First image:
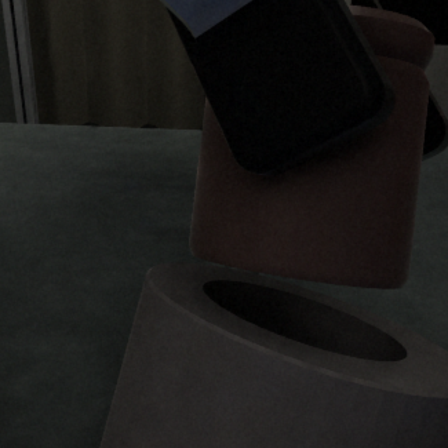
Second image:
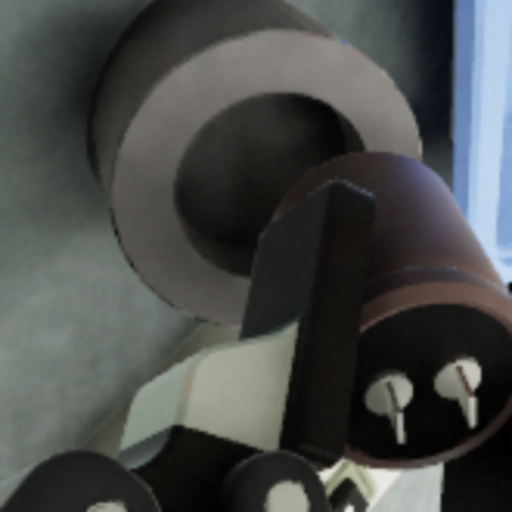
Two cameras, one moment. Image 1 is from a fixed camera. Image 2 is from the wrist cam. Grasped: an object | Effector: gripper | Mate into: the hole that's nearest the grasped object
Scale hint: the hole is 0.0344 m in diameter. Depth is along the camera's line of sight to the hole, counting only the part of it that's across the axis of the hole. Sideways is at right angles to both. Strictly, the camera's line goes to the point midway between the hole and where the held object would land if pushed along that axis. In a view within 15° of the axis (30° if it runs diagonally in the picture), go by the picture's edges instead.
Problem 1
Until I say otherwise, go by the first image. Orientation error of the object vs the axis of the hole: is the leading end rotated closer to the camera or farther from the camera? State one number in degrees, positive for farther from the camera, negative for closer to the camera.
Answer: -5
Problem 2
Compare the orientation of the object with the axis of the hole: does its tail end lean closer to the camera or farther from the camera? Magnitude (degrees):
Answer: 5 degrees farther
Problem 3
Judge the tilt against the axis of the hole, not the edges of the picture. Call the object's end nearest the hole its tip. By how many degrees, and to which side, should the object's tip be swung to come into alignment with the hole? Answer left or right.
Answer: 9 degrees, left
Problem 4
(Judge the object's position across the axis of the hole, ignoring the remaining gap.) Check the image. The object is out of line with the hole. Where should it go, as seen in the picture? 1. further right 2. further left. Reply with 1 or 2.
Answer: 1
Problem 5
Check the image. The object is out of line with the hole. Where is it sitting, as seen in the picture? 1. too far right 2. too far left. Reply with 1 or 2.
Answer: 2
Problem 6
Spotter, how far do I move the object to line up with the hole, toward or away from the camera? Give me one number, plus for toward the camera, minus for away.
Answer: -13.3 mm
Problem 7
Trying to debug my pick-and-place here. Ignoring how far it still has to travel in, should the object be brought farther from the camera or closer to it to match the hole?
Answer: Farther
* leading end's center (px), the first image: [292, 268]
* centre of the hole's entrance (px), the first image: [300, 316]
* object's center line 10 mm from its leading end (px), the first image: [299, 205]
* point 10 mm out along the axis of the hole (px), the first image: [316, 262]
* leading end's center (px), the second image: [362, 234]
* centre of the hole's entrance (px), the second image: [276, 188]
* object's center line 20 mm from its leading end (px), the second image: [390, 304]
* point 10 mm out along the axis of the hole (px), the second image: [291, 210]
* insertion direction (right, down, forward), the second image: [-0.36, -0.36, 0.86]
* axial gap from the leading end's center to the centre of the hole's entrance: 10.0 mm
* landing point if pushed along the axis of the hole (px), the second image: [344, 211]
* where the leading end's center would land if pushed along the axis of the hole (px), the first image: [275, 327]
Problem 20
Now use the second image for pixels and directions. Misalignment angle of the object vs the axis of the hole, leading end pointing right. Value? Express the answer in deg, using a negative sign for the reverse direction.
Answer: 7
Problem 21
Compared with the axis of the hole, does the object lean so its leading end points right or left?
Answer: right
